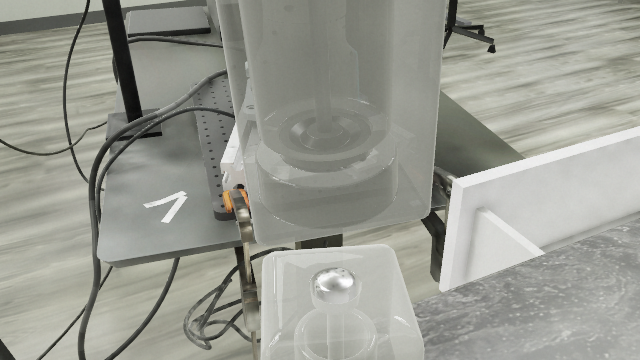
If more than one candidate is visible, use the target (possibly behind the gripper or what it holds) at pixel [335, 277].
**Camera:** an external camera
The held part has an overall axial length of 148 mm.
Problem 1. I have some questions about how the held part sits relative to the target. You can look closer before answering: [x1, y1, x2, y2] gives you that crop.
[130, 0, 440, 310]
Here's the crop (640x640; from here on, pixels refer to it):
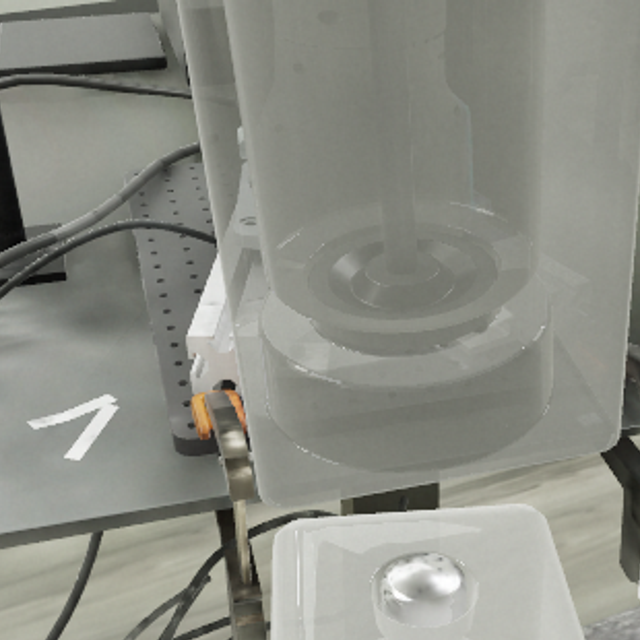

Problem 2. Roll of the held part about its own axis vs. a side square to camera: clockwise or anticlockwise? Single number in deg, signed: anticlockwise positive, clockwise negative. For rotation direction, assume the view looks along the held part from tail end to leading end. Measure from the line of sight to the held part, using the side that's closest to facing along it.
11

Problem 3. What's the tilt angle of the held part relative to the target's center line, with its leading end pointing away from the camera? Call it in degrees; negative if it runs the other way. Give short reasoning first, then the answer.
If it were straight, the held part would be seen about 58° from end-on
It's seen about 55° from end-on
Its tail end leans 58 - 55 = 3° nearer to the camera, so its leading end points further from the camera
Answer: 3

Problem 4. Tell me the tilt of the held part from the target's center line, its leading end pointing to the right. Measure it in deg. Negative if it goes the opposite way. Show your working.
Leading end at (408, 379)
30 mm back along its center line: (397, 186)
If it were straight, that would be at (405, 181)
The difference has a component of 8.1 px to the left
At about 7.84 px/mm, that's 8.1 / 7.84 = 1.0 mm
Its tail end leans asin(1.0 / 30) = 2° that way, so its leading end points to the right
Answer: 2

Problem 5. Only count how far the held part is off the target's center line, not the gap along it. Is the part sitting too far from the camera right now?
Yes

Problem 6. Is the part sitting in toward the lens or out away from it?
out
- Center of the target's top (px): (423, 572)
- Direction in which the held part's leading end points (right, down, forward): [0.06, 0.82, 0.57]
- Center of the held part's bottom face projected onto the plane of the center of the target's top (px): (410, 533)
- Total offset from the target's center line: 9.3 mm
